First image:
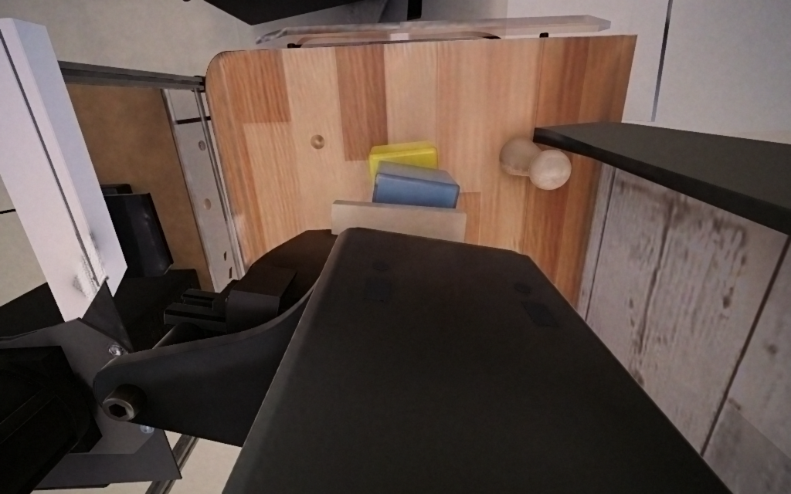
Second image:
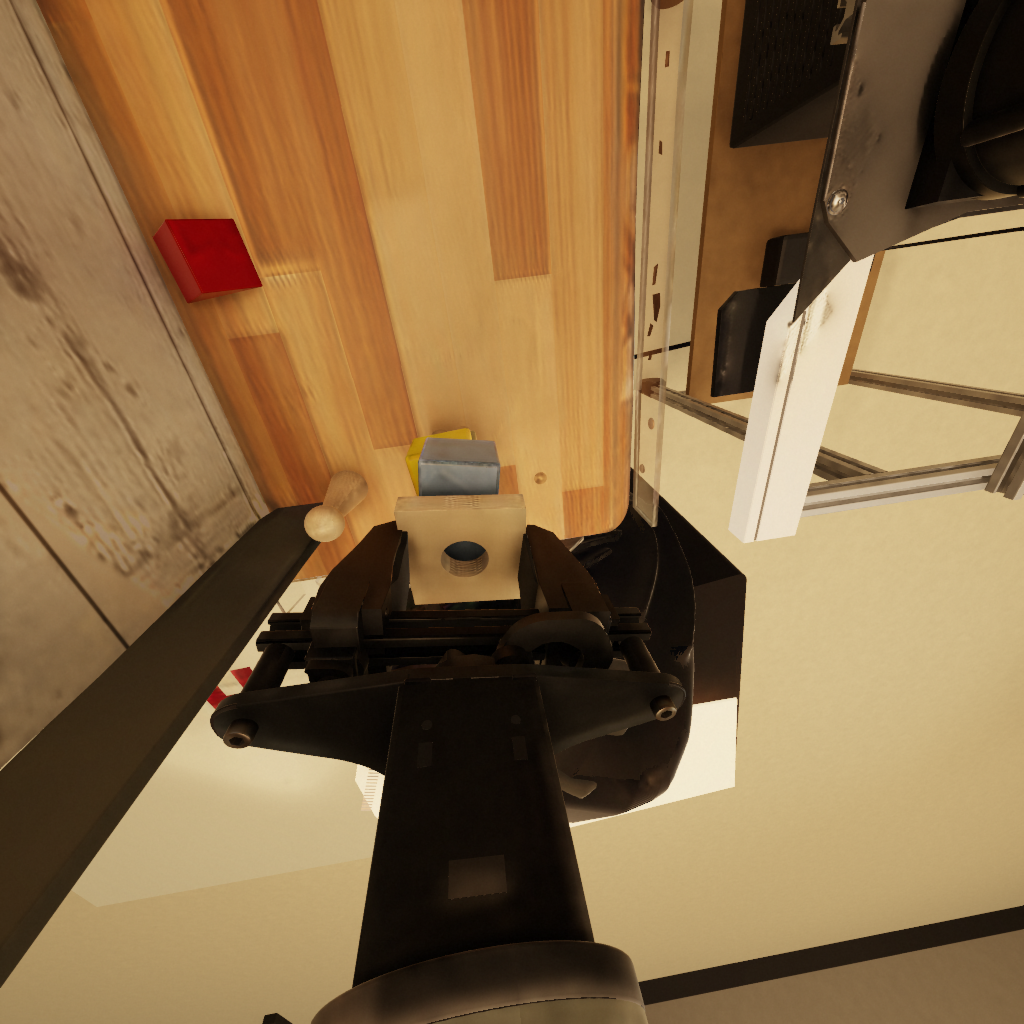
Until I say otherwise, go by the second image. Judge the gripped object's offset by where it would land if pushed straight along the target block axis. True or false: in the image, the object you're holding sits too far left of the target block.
False
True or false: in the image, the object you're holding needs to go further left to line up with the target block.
True
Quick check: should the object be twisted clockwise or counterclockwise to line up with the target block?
clockwise
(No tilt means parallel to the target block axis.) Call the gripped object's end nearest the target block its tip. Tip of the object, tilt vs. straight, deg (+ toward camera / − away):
7°
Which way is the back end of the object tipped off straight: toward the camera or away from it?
The back end is tipped away from the camera.
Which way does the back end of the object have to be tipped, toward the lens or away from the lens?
Toward the lens
